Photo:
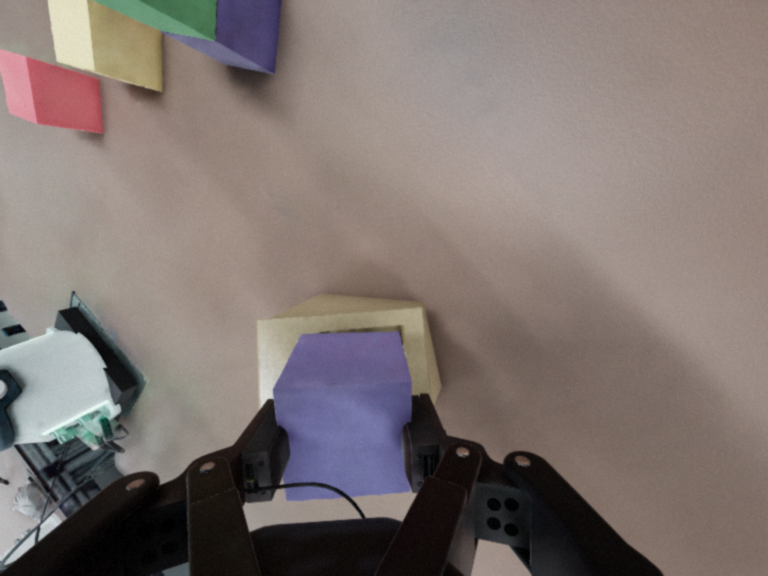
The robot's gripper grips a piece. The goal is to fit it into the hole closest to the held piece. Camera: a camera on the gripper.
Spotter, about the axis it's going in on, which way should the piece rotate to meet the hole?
Counterclockwise
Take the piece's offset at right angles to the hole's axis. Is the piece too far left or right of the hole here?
left
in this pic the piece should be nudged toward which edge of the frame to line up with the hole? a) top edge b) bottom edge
b
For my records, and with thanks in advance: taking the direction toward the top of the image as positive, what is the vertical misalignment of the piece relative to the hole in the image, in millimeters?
+2.1 mm
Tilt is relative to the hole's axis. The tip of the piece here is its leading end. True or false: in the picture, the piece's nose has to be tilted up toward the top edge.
False
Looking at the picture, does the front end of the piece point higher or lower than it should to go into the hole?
higher
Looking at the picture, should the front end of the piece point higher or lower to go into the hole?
lower
